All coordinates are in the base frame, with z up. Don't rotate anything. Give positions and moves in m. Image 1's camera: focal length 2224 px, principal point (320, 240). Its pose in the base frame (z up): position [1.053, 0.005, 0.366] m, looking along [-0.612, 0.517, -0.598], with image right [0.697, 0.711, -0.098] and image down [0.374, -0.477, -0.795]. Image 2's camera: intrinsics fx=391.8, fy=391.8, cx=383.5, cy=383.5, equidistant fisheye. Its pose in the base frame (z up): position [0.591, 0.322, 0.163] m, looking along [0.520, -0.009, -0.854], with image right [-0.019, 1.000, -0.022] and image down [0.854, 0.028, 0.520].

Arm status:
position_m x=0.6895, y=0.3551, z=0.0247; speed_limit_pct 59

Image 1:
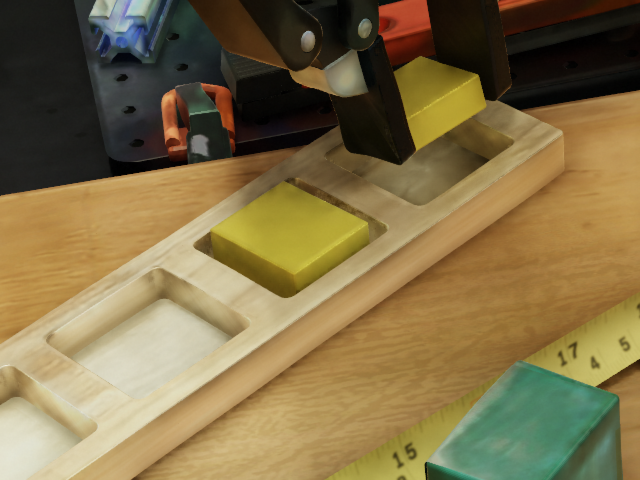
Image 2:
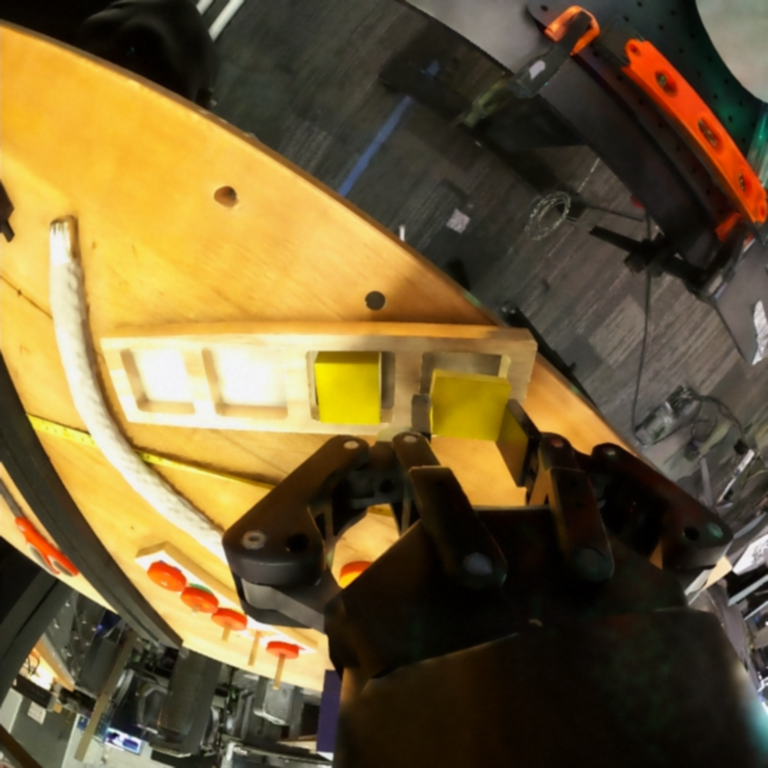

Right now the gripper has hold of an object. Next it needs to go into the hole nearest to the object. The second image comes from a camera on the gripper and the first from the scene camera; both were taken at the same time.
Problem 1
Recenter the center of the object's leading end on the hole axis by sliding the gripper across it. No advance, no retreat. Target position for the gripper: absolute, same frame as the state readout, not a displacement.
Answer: x=0.6897, y=0.3554, z=0.0247
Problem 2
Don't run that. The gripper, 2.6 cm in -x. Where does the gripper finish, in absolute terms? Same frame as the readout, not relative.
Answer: x=0.6635, y=0.3551, z=0.0247
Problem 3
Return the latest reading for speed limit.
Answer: 59%
